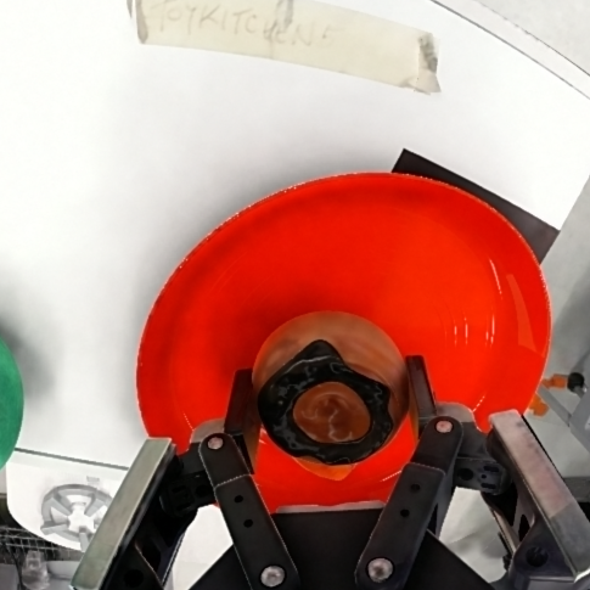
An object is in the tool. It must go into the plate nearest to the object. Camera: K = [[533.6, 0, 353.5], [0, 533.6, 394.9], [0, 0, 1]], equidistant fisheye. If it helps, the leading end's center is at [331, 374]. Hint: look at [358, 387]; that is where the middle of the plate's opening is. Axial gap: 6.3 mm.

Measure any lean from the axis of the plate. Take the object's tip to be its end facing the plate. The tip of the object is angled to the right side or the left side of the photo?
It is angled to the right side.
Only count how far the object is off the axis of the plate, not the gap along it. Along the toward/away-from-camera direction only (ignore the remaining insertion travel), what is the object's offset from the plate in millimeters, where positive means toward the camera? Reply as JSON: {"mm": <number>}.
{"mm": 16.6}
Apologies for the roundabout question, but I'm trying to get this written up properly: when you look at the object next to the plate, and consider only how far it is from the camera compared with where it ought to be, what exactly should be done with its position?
Move it farther from the camera
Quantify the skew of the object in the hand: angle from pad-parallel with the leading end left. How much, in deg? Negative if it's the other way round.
-0.1
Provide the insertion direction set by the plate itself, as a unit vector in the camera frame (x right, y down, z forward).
[-0.25, -0.60, 0.76]
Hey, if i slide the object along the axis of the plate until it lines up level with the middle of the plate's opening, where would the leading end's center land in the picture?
[328, 365]
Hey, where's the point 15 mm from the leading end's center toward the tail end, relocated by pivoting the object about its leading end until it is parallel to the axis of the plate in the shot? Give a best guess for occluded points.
[340, 397]
